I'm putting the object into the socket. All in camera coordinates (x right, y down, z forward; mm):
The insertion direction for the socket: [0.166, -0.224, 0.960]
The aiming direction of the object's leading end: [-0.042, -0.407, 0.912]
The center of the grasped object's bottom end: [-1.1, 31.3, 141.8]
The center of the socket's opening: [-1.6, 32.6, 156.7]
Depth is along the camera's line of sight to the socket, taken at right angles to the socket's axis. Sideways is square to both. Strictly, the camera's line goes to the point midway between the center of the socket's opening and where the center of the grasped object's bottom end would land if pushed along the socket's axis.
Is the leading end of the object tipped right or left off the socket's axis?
Left
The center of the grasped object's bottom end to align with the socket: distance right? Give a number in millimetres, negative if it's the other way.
-1
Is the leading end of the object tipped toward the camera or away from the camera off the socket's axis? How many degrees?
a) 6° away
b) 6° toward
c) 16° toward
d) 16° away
b
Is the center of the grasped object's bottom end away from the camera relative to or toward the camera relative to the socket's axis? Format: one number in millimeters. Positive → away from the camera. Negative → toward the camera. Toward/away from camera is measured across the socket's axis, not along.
-5
